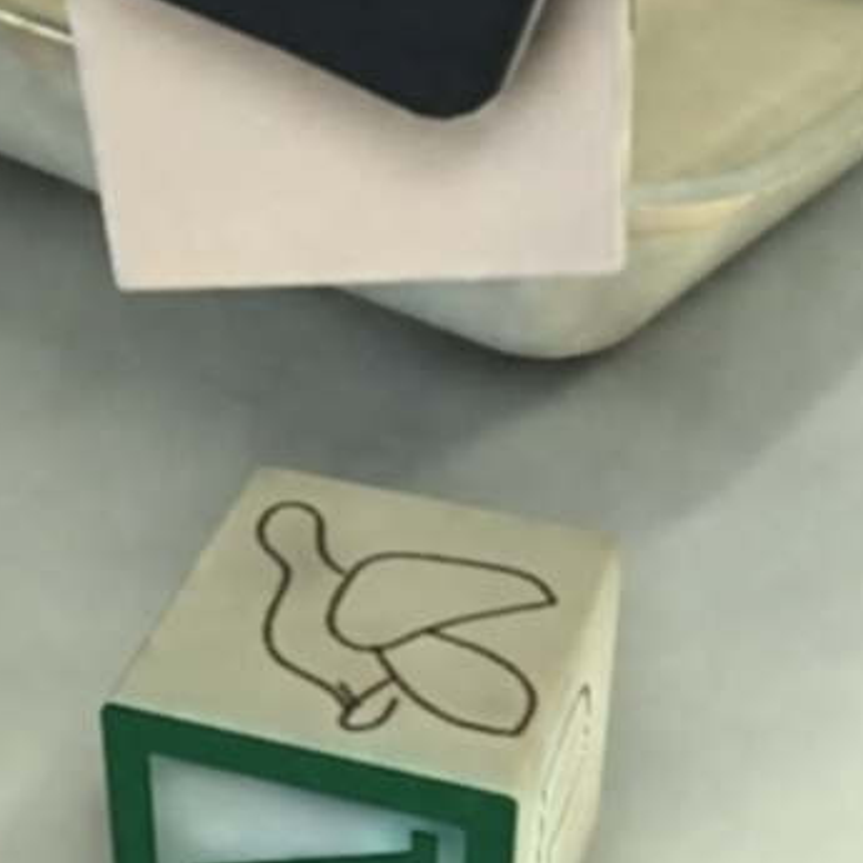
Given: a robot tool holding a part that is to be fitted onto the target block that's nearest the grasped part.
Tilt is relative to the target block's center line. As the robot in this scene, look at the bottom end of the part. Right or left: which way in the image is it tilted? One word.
right
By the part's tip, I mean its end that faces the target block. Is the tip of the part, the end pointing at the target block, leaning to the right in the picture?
Yes
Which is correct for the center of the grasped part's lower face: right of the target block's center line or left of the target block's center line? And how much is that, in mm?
Right, 0.8 mm
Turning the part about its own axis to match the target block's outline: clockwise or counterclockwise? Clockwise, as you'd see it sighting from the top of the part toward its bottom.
Clockwise
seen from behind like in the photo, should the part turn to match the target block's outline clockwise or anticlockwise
clockwise
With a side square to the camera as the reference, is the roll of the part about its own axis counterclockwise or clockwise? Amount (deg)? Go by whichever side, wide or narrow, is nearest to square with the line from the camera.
Clockwise, 8°
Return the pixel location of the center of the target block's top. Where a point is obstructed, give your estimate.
(374, 615)
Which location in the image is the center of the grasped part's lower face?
(392, 164)
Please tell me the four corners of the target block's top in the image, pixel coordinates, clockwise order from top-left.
(256, 459), (631, 532), (518, 805), (93, 707)
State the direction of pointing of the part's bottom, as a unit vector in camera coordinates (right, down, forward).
[0.12, 0.78, 0.62]
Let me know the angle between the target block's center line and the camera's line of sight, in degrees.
52°
